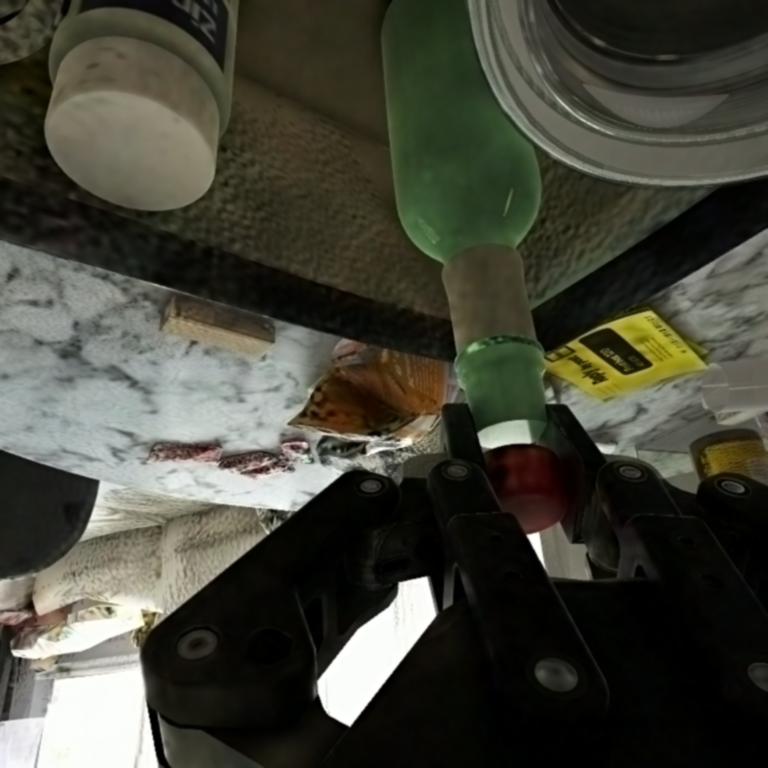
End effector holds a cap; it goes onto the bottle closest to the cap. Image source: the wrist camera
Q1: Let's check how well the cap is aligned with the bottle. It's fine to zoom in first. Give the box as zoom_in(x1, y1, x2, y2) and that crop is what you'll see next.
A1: zoom_in(410, 360, 610, 560)
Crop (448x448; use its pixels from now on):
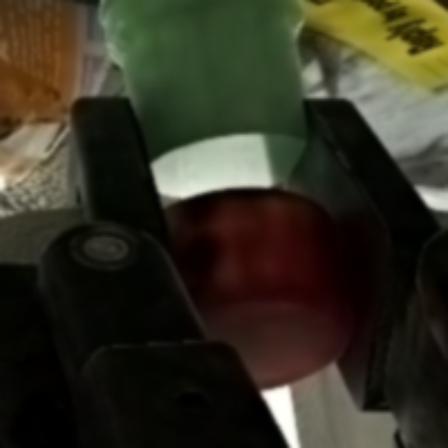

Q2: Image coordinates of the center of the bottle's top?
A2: [228, 168]

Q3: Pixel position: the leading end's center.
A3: [228, 244]

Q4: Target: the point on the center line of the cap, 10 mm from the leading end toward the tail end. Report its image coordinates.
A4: [242, 322]

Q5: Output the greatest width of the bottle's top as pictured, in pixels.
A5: 178 px

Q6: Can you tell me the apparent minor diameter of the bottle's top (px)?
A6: 60 px

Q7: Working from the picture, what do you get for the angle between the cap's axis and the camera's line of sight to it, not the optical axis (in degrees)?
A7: 58 degrees

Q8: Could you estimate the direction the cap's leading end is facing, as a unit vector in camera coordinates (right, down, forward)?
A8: [-0.01, -0.76, 0.65]

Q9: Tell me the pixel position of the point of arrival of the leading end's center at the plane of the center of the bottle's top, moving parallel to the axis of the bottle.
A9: [211, 144]

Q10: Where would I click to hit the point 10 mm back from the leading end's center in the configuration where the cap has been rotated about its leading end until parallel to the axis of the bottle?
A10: [243, 330]

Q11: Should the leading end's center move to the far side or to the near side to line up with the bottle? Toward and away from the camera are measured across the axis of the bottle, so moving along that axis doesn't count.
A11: Far side

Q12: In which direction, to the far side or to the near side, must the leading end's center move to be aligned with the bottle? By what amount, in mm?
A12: Far side, 9 mm

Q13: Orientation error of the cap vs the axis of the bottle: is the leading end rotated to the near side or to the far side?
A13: Far side

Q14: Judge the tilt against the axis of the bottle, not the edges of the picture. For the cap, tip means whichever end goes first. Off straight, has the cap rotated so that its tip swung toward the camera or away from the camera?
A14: Away from the camera

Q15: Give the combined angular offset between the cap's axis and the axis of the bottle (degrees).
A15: 15 degrees
